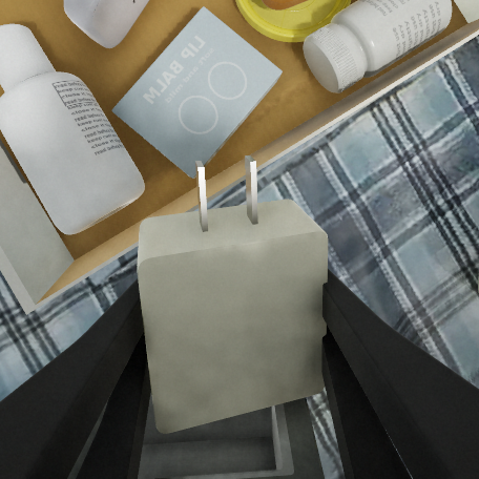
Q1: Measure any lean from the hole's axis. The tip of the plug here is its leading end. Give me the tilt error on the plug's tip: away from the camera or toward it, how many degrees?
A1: Toward the camera, 2.8°
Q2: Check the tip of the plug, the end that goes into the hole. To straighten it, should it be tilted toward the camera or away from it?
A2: Away from it
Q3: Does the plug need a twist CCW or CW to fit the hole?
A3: It needs an 11.3° twist CW.
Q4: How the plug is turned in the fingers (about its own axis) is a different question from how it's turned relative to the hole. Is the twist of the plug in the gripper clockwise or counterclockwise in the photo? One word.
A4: counterclockwise
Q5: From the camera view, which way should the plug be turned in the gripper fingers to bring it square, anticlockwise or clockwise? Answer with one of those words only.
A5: clockwise
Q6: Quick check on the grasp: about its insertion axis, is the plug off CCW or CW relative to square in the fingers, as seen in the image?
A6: CCW
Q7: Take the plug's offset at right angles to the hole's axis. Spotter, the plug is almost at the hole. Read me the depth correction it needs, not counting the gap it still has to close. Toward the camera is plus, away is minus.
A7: +2.1 mm
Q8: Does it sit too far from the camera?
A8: Yes.
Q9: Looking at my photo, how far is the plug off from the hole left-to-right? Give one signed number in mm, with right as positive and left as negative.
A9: +12.9 mm
